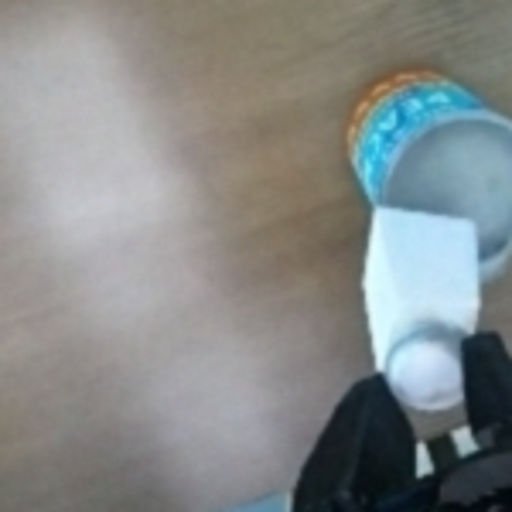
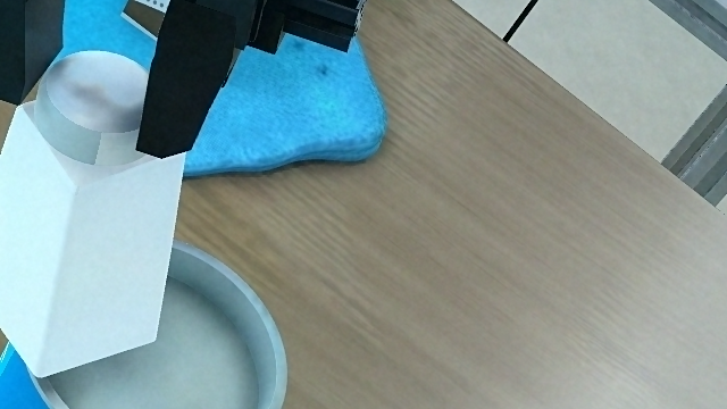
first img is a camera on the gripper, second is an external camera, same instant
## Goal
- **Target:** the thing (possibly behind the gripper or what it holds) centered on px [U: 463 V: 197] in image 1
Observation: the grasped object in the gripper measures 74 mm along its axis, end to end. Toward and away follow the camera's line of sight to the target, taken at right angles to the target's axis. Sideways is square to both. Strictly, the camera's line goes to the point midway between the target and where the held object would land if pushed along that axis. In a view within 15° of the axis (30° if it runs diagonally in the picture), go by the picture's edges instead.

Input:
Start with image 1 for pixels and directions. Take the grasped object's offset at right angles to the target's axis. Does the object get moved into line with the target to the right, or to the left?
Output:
right
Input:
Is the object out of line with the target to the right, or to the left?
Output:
left
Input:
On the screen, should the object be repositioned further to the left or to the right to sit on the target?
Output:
It should be repositioned further to the right.
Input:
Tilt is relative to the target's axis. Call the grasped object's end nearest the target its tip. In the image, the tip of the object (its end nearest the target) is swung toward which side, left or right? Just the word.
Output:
right
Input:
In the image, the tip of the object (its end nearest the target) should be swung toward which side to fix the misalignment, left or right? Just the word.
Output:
left
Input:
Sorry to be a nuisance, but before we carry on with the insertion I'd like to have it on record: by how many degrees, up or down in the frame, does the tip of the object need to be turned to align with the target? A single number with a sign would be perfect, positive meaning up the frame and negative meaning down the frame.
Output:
-2°
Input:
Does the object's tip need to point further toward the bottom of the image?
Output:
Yes
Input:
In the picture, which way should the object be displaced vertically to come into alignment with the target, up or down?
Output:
Up
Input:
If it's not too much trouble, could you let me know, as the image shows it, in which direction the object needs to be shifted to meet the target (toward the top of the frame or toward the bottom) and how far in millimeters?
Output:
Toward the top of the frame, 17.9 mm
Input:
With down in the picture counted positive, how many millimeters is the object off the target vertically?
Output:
17.9 mm
